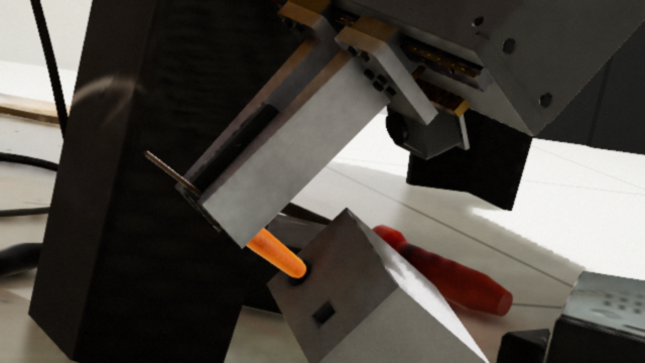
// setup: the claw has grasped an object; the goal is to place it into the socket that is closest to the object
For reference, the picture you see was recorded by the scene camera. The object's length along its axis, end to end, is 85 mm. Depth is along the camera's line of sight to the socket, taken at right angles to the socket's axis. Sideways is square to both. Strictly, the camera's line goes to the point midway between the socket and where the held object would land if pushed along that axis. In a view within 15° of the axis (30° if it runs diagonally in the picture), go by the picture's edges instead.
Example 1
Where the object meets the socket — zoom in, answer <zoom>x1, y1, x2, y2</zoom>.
<zoom>230, 210, 350, 330</zoom>
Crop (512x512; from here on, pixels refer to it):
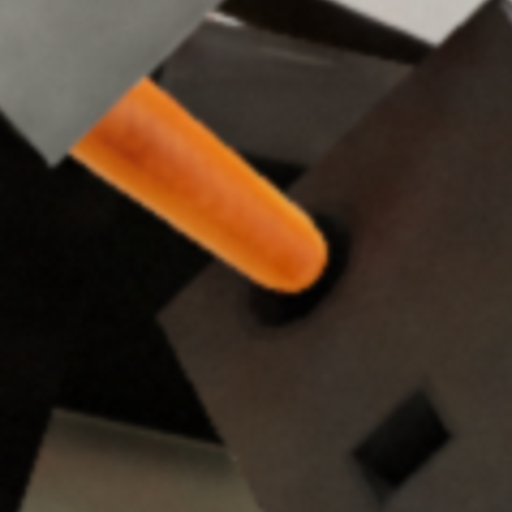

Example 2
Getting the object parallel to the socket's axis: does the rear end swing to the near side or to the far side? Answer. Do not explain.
far side

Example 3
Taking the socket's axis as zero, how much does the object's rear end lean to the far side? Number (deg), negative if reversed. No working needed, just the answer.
-4.3

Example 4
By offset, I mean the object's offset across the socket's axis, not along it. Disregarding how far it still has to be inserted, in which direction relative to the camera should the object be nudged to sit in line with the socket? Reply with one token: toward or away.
away

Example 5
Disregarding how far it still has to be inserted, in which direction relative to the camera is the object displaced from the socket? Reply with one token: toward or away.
toward
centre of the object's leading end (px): [304, 266]
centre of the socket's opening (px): [299, 270]
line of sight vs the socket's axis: 56.4 degrees
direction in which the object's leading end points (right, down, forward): [0.62, 0.51, 0.60]
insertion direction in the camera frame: [0.63, 0.56, 0.53]
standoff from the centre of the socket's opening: 2.5 mm
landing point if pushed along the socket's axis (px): [322, 281]
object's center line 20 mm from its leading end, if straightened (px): [155, 141]
